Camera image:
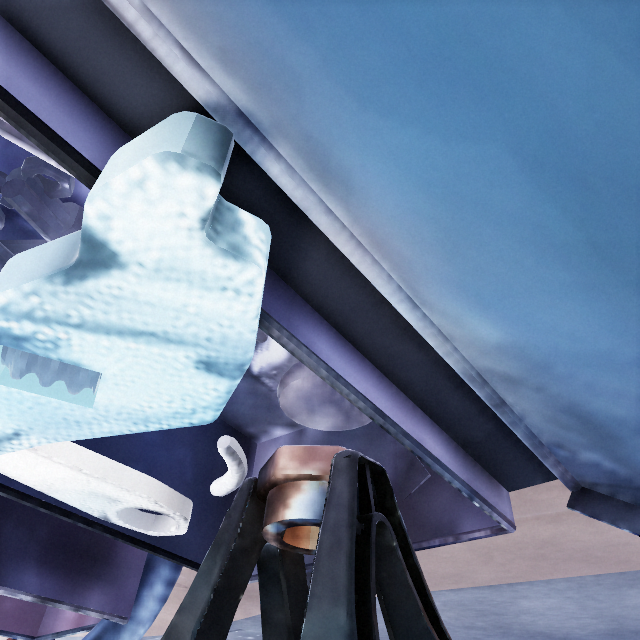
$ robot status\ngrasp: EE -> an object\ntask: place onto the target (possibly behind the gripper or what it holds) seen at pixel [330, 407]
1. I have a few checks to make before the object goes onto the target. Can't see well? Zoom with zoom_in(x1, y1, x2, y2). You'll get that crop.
zoom_in(150, 260, 490, 600)
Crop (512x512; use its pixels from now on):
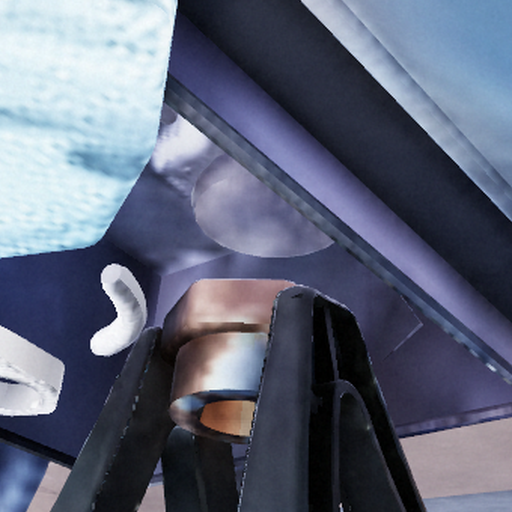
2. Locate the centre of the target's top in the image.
(271,222)
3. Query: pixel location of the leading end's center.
(252,315)
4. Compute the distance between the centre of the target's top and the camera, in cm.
15.1 cm
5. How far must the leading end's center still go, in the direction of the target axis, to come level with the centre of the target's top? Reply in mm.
25.9 mm
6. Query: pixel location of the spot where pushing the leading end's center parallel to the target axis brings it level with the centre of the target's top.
(261,181)
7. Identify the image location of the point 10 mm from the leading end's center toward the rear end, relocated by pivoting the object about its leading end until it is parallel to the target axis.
(248,378)
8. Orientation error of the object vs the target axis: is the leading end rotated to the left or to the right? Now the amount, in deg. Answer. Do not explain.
1° right
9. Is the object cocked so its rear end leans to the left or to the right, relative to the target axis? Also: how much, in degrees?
1° left
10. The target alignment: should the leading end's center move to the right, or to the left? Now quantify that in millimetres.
2.2 mm right
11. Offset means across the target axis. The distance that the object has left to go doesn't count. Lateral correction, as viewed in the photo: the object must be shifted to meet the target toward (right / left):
Right
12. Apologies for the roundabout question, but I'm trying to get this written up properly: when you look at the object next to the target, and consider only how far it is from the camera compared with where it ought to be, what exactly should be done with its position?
Move it farther from the camera
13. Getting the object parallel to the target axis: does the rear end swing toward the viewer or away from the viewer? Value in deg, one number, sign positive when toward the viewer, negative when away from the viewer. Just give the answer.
0
